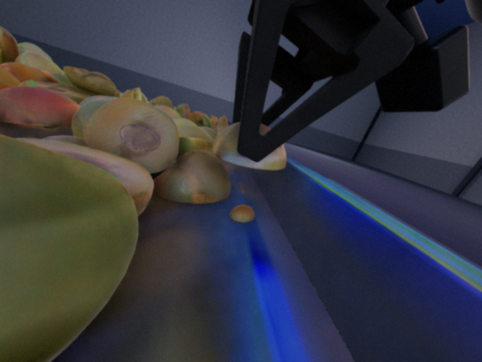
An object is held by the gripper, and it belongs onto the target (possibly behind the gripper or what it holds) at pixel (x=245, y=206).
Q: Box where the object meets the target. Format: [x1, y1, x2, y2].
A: [180, 120, 300, 240]
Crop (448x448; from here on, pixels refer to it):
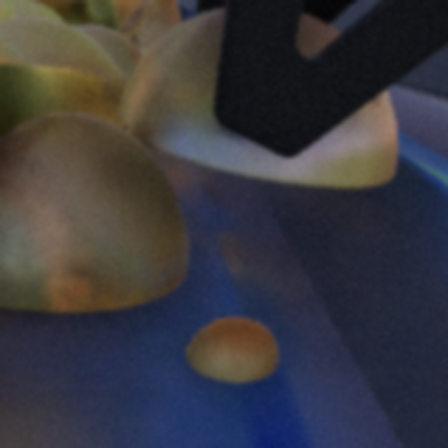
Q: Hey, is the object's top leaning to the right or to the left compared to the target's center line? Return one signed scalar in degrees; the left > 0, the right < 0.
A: 4
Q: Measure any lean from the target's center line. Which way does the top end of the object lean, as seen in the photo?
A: Left
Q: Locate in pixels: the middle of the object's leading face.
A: [255, 141]
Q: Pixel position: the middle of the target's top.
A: [243, 324]
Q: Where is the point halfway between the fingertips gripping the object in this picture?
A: [230, 107]
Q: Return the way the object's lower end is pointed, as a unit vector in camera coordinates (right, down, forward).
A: [-0.19, 0.91, 0.36]
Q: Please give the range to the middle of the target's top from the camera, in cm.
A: 13.6 cm
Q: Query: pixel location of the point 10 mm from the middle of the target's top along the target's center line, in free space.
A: [255, 286]
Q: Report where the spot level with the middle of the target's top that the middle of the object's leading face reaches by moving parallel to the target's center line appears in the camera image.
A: [206, 309]
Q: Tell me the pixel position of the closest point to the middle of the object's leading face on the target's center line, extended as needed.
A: [297, 155]
